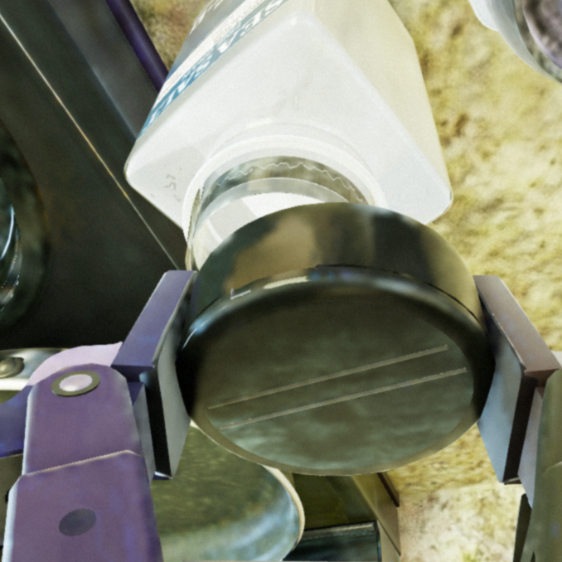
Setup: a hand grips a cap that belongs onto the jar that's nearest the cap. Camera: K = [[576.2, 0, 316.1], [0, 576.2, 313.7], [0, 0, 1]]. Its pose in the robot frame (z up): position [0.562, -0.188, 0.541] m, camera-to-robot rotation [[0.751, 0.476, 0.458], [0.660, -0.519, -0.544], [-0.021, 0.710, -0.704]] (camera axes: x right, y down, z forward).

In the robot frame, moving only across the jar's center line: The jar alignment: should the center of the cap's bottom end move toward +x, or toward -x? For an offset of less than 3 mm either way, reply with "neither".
neither
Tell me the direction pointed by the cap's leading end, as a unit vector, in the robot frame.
[-0.01, -0.01, -1.00]
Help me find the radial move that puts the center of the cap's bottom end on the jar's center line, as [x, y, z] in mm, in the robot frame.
[0.2, -19.0, 0.0]
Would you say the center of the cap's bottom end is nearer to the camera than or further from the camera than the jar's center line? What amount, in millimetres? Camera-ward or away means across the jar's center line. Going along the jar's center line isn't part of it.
15.1 mm nearer
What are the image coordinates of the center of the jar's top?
(282, 270)
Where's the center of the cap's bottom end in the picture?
(333, 318)
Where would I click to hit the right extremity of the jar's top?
(380, 275)
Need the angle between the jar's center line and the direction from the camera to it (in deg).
41
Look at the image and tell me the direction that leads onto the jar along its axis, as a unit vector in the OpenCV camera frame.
[0.02, -0.71, 0.70]
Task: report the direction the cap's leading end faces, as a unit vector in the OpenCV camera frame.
[0.01, -0.71, 0.70]
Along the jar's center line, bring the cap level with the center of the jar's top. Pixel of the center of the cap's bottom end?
(333, 224)
